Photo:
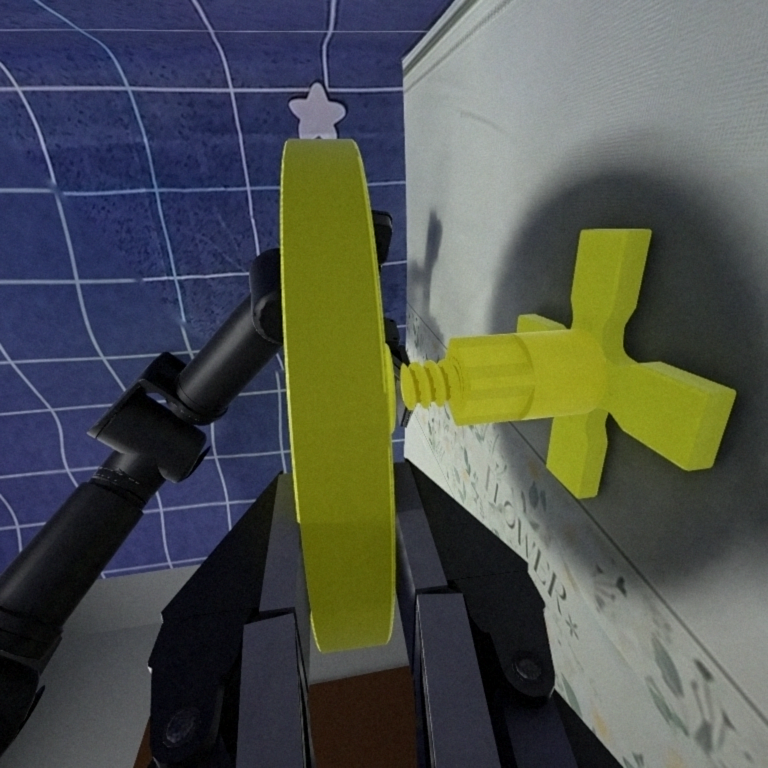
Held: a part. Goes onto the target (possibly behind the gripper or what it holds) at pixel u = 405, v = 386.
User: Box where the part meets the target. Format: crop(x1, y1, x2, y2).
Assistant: crop(280, 320, 430, 470)
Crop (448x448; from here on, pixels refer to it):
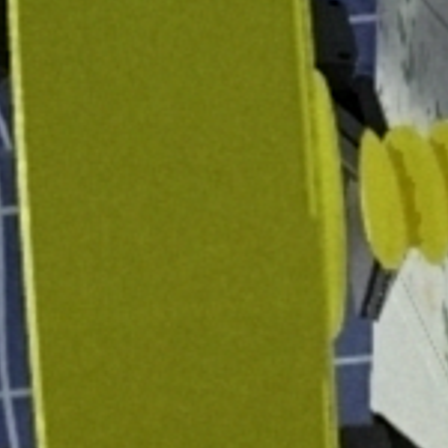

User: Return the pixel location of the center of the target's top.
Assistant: (373, 198)

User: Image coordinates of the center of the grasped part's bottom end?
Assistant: (324, 204)

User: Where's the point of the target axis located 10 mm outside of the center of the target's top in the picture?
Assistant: (308, 204)

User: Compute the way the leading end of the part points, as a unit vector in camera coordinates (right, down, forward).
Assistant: [0.99, -0.07, 0.12]

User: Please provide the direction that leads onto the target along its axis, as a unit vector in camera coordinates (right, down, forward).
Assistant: [0.98, -0.09, 0.15]

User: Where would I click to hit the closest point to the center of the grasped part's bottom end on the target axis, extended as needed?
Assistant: (327, 202)

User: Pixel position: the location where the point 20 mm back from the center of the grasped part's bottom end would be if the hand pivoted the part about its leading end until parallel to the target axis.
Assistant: (193, 215)

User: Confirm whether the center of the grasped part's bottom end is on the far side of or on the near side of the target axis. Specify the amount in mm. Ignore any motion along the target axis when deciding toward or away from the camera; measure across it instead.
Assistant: Unclear from this view: somewhere between 1.0 mm to the near side and 9.0 mm to the far side. A closer look or another angle would help.

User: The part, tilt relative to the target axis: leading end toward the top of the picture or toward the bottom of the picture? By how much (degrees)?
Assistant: 1.2 deg down

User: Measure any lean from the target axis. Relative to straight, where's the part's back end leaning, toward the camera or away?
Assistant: It's leaning away from the camera.

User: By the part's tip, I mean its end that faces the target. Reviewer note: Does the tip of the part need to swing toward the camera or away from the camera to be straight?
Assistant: The tip needs to swing 1.7° away from the camera.
